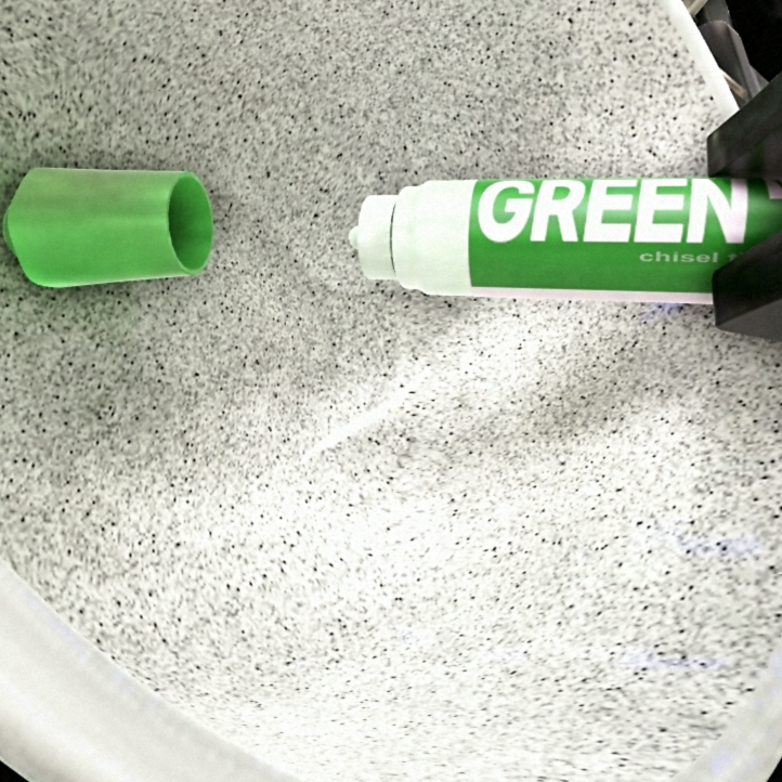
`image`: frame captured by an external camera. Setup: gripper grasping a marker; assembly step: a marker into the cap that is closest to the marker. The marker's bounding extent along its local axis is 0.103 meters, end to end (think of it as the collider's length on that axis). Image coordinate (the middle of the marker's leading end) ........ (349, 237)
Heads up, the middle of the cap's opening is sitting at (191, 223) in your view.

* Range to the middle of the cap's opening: 10.8 cm
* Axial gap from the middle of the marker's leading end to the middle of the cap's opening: 23 mm
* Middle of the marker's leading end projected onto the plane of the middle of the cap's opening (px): (214, 242)
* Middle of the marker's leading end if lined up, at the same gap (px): (336, 218)
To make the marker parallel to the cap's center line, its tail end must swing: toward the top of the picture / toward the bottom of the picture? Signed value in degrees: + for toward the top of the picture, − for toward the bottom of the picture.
2.3
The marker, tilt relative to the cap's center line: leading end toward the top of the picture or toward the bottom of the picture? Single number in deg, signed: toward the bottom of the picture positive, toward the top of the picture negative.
-2.3
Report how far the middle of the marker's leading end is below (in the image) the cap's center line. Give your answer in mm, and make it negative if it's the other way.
3
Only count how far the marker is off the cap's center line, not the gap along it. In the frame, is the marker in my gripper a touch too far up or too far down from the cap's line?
down
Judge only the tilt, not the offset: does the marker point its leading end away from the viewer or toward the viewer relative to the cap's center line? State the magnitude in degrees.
7.5° away
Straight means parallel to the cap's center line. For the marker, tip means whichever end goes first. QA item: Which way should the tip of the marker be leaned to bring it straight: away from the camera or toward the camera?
The tip should be leaned 7.5° toward the camera.
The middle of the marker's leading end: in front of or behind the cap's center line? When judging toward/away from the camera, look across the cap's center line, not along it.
Behind
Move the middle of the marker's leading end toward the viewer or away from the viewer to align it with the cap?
Toward
